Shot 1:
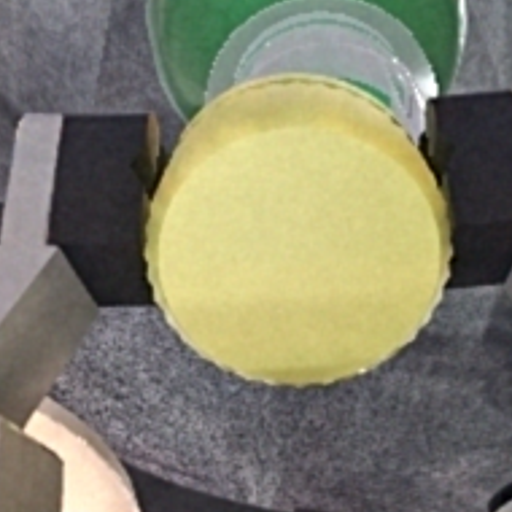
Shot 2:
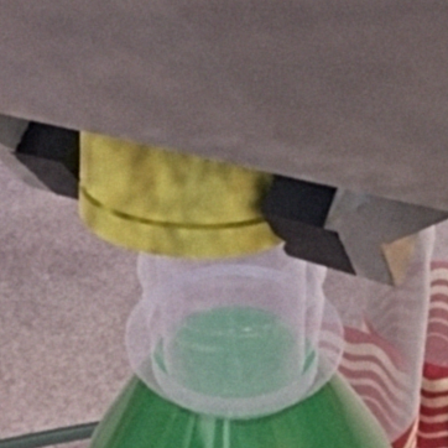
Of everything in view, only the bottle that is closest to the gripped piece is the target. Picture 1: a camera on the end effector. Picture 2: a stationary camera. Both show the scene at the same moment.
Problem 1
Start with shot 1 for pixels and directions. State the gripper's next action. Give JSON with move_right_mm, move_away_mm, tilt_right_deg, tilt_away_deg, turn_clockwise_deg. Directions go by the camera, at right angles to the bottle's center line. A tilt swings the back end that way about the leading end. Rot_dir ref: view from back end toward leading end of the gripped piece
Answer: {"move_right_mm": 4.6, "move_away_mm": -2.7, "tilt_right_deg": 0, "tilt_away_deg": 10, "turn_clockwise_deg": 0}
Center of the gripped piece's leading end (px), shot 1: (295, 202)
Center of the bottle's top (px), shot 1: (330, 160)
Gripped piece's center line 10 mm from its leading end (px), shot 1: (297, 230)
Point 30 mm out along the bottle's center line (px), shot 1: (353, 300)
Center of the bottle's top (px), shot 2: (229, 234)
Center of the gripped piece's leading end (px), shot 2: (190, 208)
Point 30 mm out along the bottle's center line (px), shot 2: (222, 34)
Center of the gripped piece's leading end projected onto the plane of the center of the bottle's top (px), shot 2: (191, 236)
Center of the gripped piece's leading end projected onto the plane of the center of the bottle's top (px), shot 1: (294, 184)
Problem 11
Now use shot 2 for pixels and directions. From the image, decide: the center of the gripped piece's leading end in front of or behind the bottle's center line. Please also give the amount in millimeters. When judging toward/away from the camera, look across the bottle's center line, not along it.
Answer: In front, 0.3 mm
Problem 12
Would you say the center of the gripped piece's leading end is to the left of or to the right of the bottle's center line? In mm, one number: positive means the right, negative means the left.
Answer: -5.4
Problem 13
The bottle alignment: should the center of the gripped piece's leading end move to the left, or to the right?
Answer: Right
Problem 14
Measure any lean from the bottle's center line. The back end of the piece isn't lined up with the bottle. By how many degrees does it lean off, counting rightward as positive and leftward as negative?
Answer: +5°
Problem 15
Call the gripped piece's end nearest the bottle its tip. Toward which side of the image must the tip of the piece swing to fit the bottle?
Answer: Right
